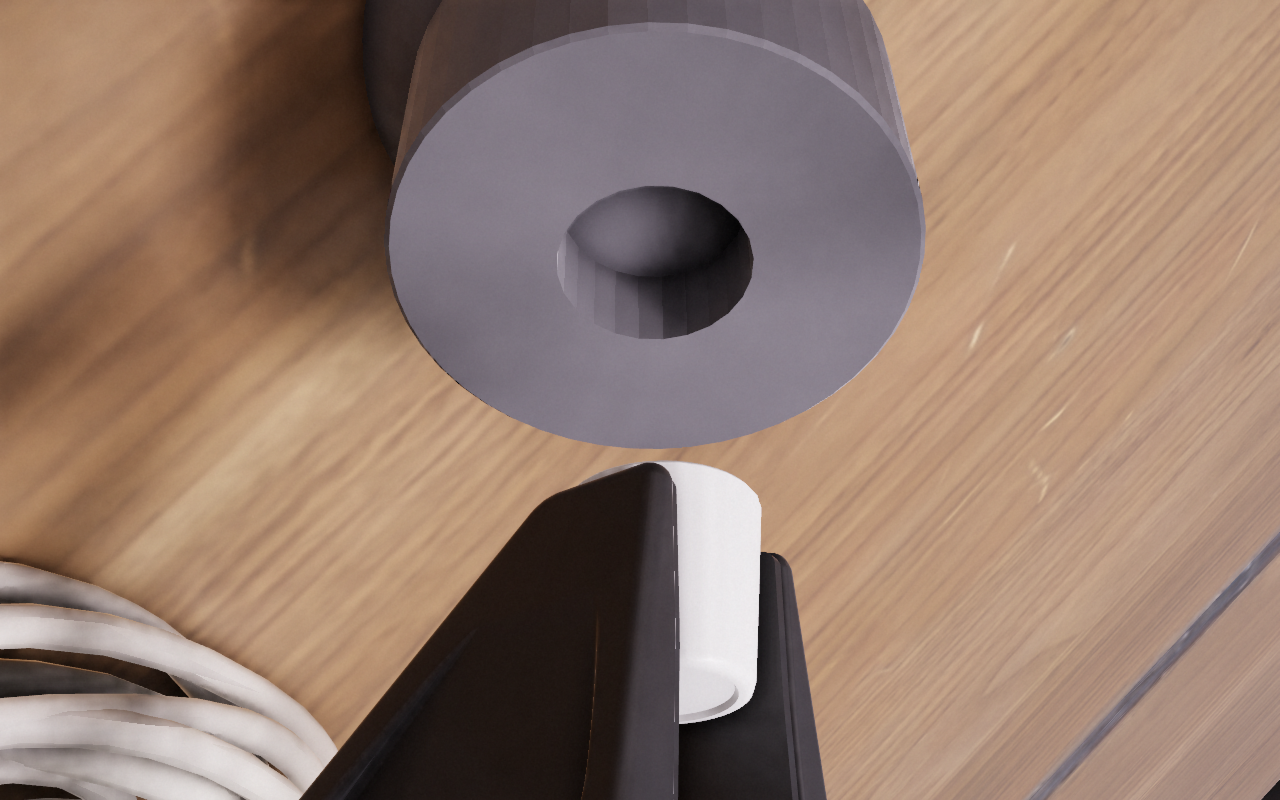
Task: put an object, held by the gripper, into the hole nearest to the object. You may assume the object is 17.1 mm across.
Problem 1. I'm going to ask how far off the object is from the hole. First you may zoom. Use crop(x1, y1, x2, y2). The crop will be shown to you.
crop(390, 40, 1100, 750)
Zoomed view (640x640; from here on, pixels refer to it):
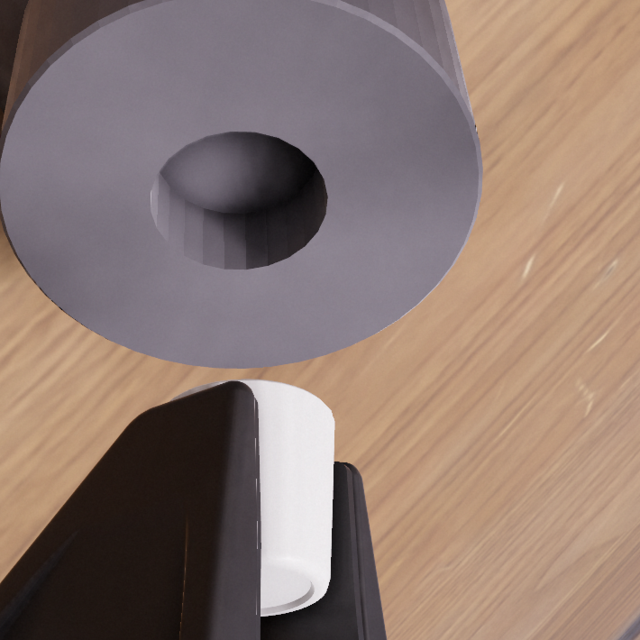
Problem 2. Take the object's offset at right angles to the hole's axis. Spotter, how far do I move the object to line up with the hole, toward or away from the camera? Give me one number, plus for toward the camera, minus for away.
+1.6 mm
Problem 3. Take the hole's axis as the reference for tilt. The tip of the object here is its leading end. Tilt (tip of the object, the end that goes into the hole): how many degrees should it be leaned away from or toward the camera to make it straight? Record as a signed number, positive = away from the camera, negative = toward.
13°
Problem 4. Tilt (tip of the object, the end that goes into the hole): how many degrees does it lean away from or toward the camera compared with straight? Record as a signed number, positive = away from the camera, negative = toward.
-13°
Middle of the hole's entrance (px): (238, 203)
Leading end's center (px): (244, 421)
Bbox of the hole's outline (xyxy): [150, 131, 327, 269]
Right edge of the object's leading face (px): (334, 420)
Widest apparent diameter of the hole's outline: 178 px
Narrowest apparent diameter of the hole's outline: 138 px
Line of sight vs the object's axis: 62 degrees
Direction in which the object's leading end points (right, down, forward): [-0.01, -0.84, 0.54]
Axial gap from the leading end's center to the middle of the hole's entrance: 31.0 mm
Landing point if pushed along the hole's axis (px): (239, 214)
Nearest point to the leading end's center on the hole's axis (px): (243, 410)
